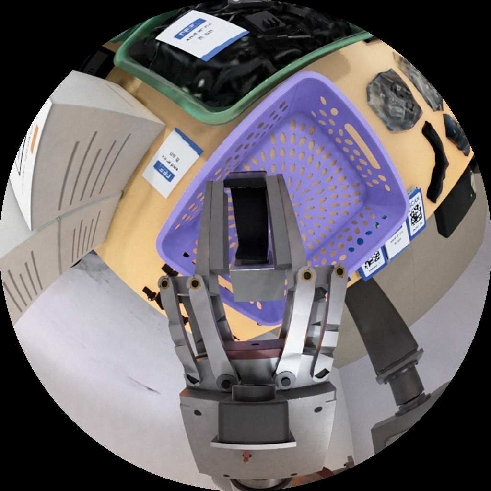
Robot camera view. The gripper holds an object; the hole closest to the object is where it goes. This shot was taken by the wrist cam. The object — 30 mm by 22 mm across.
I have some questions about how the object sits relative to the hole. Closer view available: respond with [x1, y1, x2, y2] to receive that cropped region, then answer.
[170, 160, 320, 310]
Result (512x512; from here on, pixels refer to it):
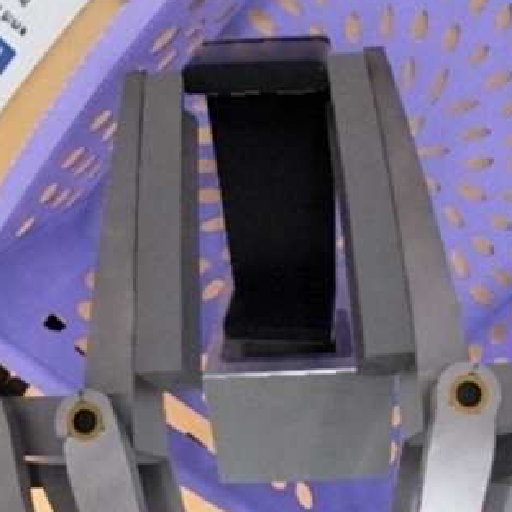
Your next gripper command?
Swing the object's tail end 12° away from the viewer, pivoting on its leading end. Twist it 7° anticlockwise, as seen from its tail end. Shift the object 0.7 mm to the right and 4.7 mm away from the viewer. Then slide it straight in.
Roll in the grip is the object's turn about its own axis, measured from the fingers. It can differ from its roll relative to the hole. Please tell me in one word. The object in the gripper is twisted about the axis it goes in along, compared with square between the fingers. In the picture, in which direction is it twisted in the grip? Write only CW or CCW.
CW
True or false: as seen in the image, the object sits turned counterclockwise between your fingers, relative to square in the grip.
False
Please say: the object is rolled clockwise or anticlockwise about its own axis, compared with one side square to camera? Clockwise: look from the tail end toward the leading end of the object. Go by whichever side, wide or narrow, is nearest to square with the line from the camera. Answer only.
clockwise
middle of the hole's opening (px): [286, 334]
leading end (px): [282, 317]
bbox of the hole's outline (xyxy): [231, 312, 341, 357]
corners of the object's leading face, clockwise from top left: [237, 291], [337, 294], [333, 347], [223, 343]
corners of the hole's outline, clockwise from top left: [238, 317], [336, 312], [341, 352], [231, 357]
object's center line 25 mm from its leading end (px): [276, 244]
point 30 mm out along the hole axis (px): [279, 239]
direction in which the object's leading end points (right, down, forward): [0.09, 0.77, 0.63]
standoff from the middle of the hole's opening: 8.3 mm
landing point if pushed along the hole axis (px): [284, 343]
